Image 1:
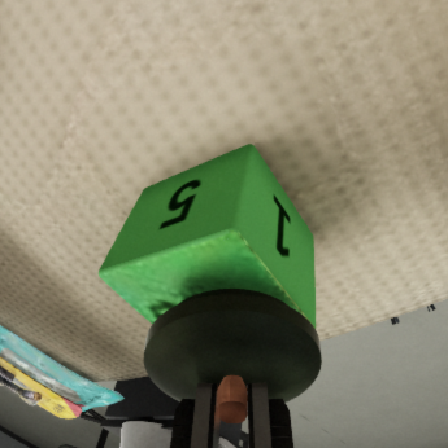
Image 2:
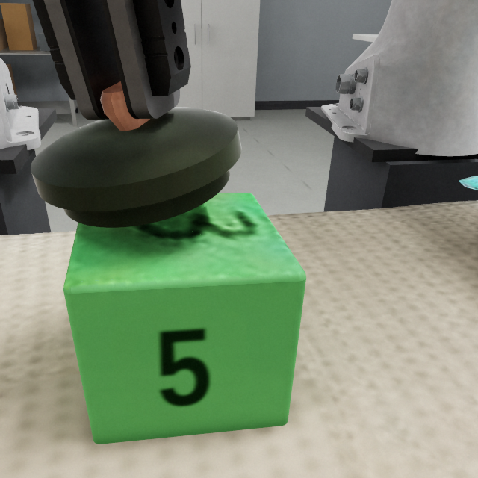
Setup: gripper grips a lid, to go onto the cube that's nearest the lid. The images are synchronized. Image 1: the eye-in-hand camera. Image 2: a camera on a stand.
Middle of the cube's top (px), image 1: (206, 308)
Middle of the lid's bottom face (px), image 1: (232, 340)
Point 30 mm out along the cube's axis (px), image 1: (191, 371)
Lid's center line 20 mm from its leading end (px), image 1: (232, 381)
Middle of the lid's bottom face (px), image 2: (147, 183)
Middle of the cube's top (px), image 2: (178, 226)
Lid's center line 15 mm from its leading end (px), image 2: (136, 141)
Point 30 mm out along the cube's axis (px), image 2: (175, 138)
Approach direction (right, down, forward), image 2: [-0.03, 0.88, 0.48]
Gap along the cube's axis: 12.2 mm
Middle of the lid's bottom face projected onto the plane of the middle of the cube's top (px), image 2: (150, 215)
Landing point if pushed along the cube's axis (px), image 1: (237, 316)
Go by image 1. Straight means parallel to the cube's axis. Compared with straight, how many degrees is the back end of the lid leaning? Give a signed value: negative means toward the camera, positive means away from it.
-8°
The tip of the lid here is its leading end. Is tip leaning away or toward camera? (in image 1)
away
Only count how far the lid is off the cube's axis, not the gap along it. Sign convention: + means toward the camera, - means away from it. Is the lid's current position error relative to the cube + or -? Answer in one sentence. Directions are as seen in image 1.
The error is -.
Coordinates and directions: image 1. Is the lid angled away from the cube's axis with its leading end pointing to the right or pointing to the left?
Left
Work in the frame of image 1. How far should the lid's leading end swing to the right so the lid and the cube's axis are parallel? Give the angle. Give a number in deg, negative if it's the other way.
6
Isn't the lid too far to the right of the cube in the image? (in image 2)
No
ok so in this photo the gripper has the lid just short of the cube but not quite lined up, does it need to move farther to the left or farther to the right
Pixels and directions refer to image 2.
farther to the right
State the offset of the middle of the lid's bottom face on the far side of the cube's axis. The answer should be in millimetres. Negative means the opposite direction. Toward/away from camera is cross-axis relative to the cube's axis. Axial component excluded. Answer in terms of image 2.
9.3
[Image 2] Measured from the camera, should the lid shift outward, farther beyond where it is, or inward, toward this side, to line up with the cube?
Inward
